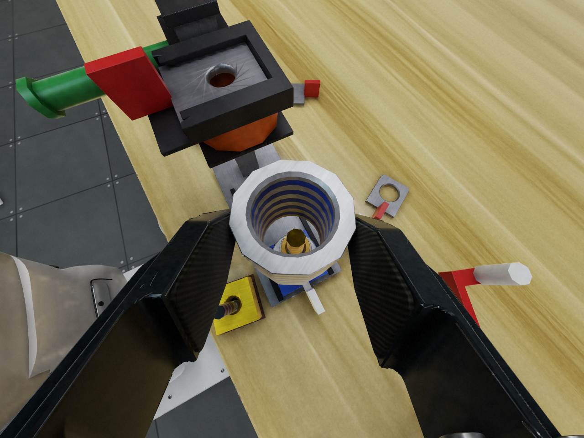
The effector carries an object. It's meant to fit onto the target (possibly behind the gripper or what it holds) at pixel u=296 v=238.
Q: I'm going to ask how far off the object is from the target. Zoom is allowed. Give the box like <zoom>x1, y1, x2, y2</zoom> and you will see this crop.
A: <zoom>250, 150, 370, 270</zoom>
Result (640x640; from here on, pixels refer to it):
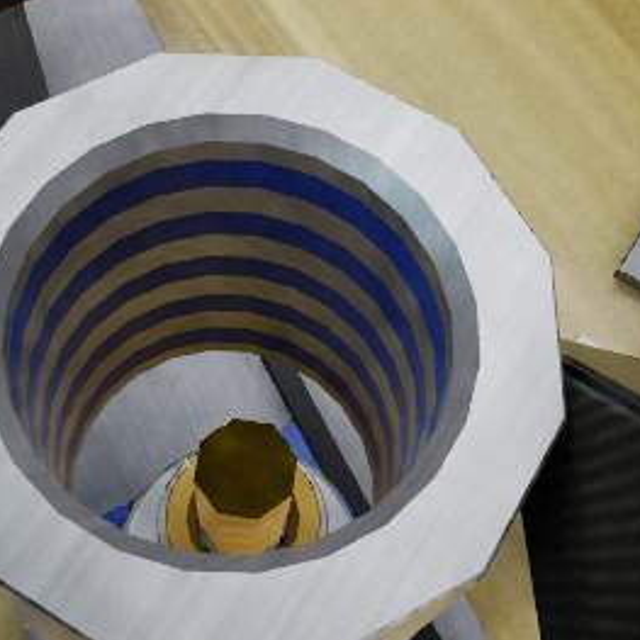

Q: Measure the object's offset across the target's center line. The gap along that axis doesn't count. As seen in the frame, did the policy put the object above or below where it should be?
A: Below

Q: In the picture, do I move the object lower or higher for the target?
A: Move it higher in the picture.

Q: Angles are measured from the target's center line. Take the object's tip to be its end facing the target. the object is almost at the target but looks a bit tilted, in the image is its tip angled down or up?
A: its tip is angled down.

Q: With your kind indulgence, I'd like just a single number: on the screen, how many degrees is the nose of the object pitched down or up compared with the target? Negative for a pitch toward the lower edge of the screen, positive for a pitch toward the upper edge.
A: -4°

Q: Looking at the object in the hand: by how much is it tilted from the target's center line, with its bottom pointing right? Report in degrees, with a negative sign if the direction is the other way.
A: -1

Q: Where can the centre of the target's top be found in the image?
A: (245, 468)

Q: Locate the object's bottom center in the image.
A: (222, 493)

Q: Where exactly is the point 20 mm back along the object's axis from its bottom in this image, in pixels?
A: (224, 433)

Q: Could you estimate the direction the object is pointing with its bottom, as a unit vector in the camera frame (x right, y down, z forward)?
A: [-0.01, 0.38, 0.93]

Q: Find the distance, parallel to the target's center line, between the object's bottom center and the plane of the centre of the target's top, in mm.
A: Hard to tell when looking along the axis: probably 3 to 16 mm. A look from the side would help.

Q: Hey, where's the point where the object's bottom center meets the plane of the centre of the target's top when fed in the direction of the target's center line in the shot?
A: (222, 503)

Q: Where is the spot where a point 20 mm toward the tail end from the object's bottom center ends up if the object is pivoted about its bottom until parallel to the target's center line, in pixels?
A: (221, 450)
